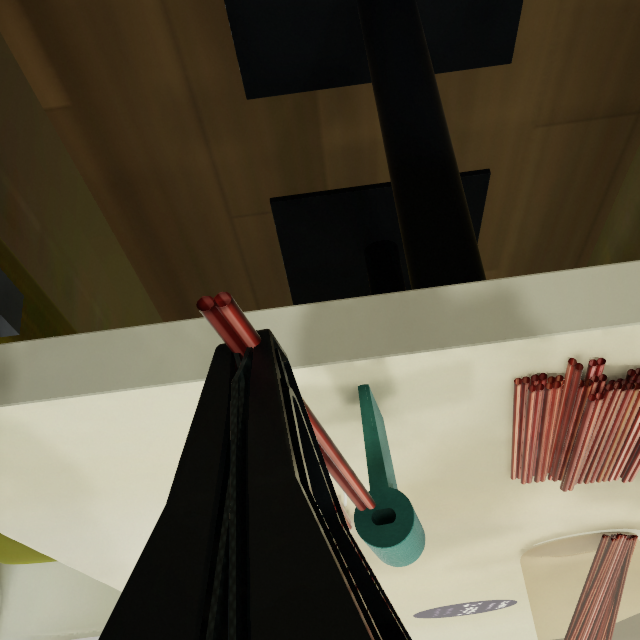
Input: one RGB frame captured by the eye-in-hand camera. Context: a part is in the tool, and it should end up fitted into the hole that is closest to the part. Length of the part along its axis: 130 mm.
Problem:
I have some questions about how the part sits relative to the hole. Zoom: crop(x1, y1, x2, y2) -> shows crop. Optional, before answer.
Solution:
crop(350, 450, 450, 550)
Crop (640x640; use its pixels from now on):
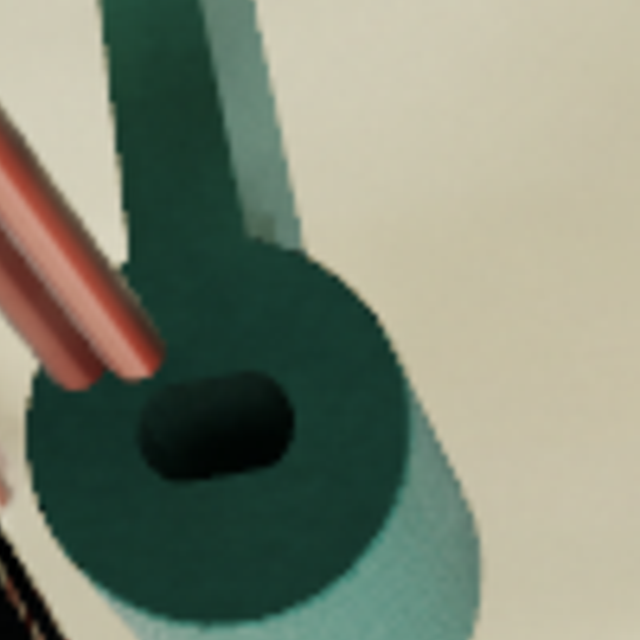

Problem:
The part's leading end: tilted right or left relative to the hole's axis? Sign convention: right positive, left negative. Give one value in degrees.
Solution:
1

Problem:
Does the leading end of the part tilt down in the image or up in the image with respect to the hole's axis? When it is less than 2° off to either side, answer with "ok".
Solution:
ok

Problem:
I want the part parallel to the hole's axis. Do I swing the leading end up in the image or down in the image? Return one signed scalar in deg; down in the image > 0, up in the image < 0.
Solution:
-1
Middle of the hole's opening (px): (215, 427)
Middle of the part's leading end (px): (105, 355)
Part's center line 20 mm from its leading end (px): (22, 244)
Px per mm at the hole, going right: 19.6

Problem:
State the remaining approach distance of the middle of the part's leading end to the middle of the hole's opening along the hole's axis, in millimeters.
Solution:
Hard to tell when looking along the axis: probably 4 to 30 mm. A look from the side would help.
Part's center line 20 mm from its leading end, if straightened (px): (31, 249)
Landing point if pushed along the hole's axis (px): (152, 422)
